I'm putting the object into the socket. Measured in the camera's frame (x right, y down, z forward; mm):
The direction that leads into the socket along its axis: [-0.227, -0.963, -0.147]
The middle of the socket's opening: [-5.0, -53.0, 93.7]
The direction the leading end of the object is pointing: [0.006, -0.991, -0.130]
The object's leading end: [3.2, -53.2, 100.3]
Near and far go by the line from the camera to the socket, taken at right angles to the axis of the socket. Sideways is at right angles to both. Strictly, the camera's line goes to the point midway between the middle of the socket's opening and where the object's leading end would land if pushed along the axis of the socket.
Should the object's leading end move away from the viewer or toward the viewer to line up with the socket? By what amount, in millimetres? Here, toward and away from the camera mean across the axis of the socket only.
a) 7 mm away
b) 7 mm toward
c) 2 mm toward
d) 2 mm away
b

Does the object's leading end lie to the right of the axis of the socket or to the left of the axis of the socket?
right

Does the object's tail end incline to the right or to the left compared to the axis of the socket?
left

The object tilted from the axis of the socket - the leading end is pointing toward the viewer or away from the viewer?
away
